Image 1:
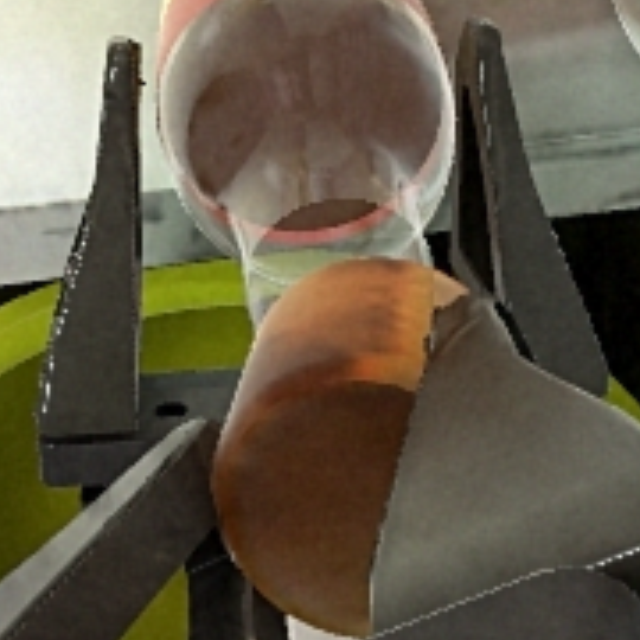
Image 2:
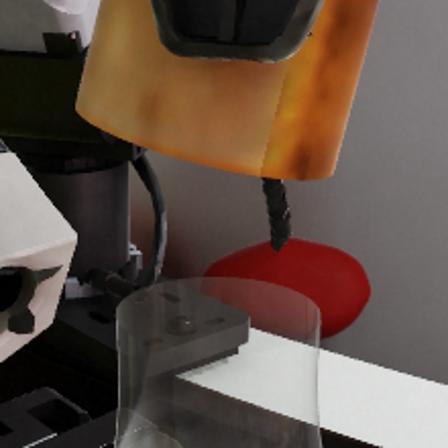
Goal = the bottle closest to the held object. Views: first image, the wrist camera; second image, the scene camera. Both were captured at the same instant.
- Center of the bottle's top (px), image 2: (218, 312)
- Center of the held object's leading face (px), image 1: (380, 381)
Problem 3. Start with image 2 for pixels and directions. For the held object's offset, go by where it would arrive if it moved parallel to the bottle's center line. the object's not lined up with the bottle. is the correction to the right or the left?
to the right
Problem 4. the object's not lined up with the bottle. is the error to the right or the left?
to the left
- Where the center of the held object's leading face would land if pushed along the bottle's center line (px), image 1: (357, 284)
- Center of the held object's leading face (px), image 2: (204, 137)
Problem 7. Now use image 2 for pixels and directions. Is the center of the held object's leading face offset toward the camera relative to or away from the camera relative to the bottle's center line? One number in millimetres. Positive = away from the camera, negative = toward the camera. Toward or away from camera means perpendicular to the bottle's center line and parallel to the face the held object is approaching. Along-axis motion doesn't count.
-1.7
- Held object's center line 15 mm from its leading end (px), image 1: (372, 444)
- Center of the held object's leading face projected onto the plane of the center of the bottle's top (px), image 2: (204, 317)
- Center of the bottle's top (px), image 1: (339, 284)
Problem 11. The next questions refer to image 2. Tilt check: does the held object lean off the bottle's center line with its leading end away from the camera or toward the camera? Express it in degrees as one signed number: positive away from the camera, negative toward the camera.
-3
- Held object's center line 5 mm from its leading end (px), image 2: (215, 96)
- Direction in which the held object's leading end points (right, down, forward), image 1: [0.14, -0.23, 0.96]
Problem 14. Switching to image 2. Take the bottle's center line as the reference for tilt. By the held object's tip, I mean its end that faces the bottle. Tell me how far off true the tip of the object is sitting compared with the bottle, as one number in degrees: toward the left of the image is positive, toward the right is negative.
13°
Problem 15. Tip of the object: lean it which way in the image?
Right
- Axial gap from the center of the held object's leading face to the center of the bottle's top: 23.2 mm
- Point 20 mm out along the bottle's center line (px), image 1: (357, 366)
